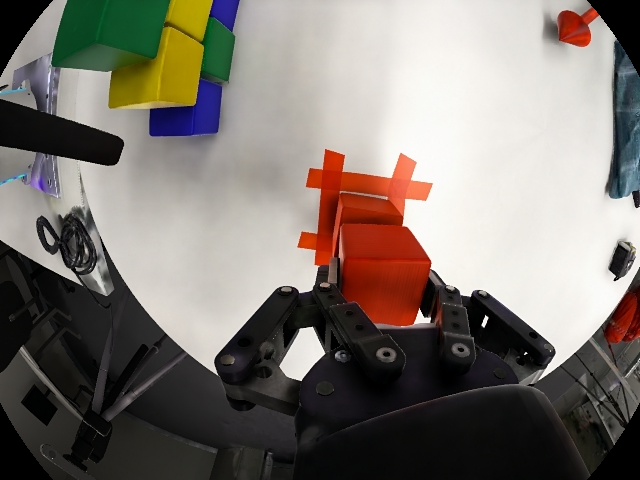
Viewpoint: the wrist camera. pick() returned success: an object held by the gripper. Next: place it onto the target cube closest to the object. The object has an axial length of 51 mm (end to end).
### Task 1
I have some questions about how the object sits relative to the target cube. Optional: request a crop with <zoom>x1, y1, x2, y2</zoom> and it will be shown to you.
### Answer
<zoom>270, 180, 420, 330</zoom>
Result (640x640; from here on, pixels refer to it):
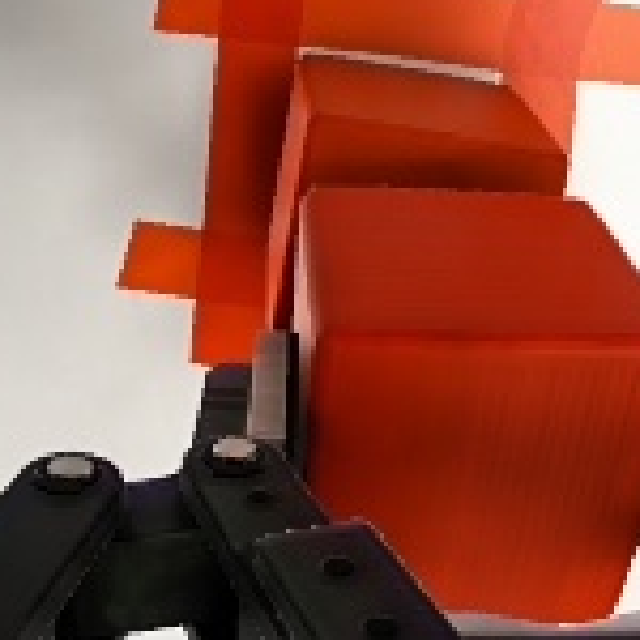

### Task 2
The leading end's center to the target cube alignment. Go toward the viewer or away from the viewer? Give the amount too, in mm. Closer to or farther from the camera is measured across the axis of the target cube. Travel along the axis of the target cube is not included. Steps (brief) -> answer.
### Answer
Leading end at [435, 321], target cube at [418, 261]
Gap along the axis ≈ 13.3 mm
Pushed straight on, it lands at [426, 288]
Its miss has a component of 27.3 px away from the viewer
Scale that way ≈ 4.87 px/mm
Offset = 27.3 / 4.87 = 5.6 mm
=> 5.6 mm toward

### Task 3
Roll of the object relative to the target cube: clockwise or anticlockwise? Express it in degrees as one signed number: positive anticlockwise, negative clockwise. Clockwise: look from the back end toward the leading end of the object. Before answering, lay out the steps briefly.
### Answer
Across its leading end, its midline runs from [294, 316] to [571, 325]
Matched to the target cube, that would run from [295, 302] to [568, 339]
So it's rolled about 7° anticlockwise
=> 7

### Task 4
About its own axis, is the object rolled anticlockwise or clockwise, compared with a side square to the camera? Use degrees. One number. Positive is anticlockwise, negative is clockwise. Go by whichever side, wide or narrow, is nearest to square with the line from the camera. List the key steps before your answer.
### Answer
Across its leading end, its midline runs from [294, 316] to [571, 325]
Square to the camera, that would run from [299, 358] to [571, 282]
So it's rolled about 20° clockwise
=> -20

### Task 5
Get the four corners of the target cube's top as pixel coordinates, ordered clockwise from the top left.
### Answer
[308, 113], [576, 157], [510, 391], [265, 359]

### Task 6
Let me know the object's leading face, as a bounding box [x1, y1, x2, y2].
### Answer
[286, 180, 594, 442]

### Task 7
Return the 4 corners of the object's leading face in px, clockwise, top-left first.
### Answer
[301, 180], [594, 193], [548, 442], [286, 436]

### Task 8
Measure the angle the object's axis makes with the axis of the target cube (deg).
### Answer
1
